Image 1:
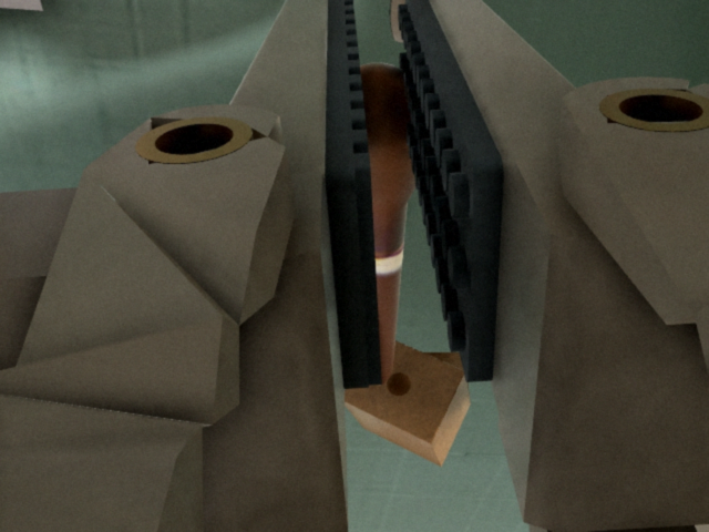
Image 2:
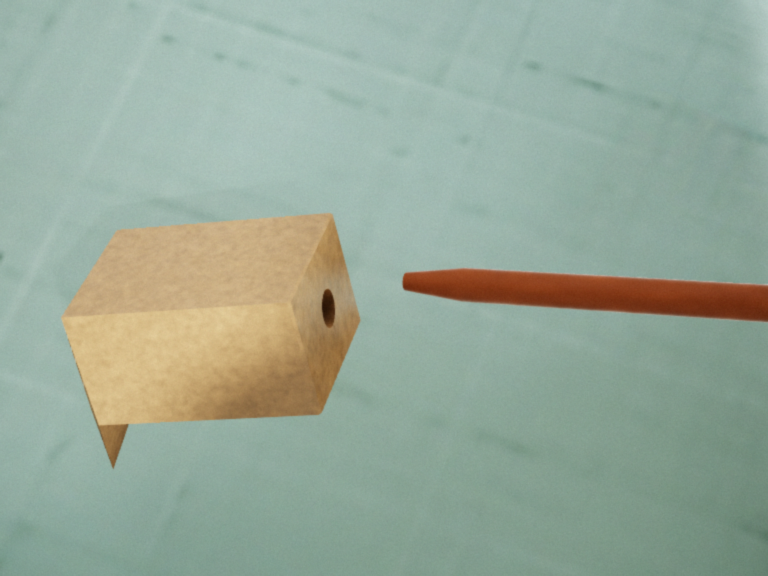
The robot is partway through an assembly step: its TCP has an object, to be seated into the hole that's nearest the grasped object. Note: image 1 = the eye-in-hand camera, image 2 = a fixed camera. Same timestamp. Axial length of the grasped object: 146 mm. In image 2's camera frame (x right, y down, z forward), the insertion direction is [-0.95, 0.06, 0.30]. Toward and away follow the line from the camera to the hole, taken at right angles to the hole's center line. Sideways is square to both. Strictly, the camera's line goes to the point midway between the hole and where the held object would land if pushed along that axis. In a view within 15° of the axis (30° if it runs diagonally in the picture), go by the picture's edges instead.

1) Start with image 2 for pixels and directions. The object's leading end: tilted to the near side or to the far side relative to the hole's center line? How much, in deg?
5 degrees to the far side

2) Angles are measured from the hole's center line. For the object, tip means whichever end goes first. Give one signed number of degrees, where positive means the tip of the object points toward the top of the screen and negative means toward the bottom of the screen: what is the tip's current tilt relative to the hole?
6

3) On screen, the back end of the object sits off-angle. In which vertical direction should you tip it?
Up
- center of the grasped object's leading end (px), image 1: (381, 379)
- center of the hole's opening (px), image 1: (398, 384)
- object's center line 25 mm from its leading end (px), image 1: (381, 356)
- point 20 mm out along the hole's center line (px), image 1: (390, 367)
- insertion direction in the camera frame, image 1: [0.18, 0.40, 0.90]
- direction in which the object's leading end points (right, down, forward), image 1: [0.04, 0.39, 0.92]
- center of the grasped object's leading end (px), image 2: (405, 281)
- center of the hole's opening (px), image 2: (328, 308)
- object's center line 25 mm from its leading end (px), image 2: (528, 287)
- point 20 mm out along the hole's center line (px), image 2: (426, 302)
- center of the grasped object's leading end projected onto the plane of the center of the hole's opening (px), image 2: (326, 286)
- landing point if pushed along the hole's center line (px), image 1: (388, 392)

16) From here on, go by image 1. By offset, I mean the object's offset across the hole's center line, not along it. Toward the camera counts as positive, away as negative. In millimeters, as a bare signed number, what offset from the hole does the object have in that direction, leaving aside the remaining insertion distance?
0.8

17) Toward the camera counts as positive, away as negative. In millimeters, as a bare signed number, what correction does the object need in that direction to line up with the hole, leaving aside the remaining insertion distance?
-0.8
